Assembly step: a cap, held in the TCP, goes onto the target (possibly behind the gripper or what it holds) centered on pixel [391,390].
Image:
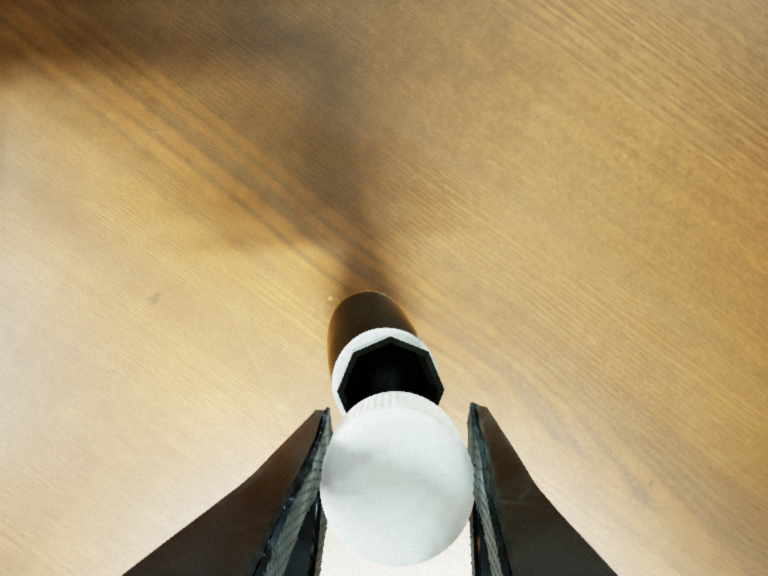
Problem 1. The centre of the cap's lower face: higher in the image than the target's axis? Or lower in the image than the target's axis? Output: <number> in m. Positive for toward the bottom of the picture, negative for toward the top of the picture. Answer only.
0.0149

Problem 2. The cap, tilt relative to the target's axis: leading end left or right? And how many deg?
right, 5°

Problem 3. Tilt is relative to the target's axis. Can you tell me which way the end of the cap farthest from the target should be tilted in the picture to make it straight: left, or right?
Right

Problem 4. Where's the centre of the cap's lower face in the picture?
[396, 460]

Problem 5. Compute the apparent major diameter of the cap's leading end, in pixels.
141 px

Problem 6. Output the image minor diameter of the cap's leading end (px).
135 px

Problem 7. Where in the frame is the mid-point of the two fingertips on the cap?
[398, 435]

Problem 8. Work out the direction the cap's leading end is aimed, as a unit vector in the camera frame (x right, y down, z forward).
[0.01, 0.09, 1.00]

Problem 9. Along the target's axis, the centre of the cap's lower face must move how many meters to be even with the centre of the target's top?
Can't tell exactly from nearly end-on: about 0.0010 to 0.0130 m. A side view would settle it.

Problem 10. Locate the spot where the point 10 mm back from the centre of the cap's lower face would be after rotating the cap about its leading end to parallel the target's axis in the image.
[401, 476]

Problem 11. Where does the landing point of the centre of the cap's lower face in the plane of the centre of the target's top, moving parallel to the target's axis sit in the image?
[394, 455]

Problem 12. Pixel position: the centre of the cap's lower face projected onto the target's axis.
[393, 393]

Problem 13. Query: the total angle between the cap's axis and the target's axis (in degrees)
5°
